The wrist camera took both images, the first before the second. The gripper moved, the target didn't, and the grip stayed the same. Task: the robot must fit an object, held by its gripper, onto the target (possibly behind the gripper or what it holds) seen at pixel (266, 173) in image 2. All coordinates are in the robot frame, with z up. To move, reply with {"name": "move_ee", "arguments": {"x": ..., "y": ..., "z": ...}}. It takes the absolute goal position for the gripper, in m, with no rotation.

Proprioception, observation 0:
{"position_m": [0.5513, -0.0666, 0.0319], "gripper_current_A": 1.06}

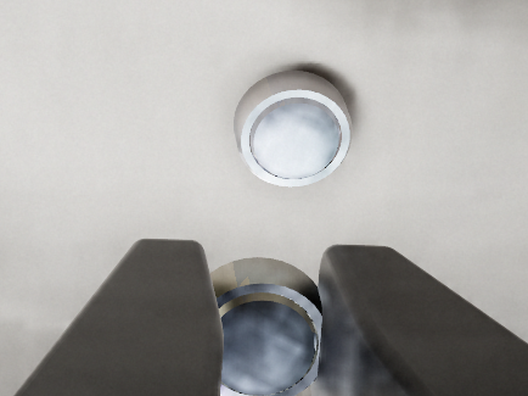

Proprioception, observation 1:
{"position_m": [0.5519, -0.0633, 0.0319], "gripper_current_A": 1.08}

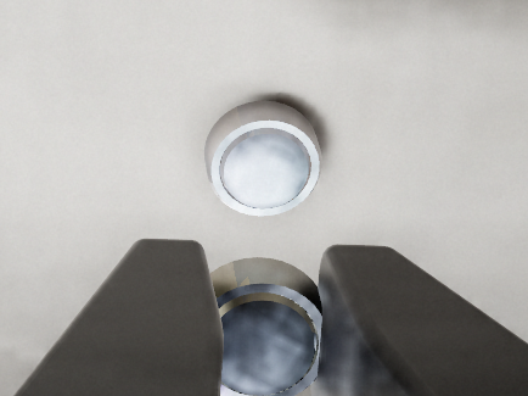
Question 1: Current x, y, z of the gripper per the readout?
[0.5519, -0.0633, 0.0319]
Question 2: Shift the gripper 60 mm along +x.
{"name": "move_ee", "arguments": {"x": 0.6119, "y": -0.0633, "z": 0.0319}}
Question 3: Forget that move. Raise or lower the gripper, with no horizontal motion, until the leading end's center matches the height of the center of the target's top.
{"name": "move_ee", "arguments": {"x": 0.5519, "y": -0.0633, "z": 0.0074}}
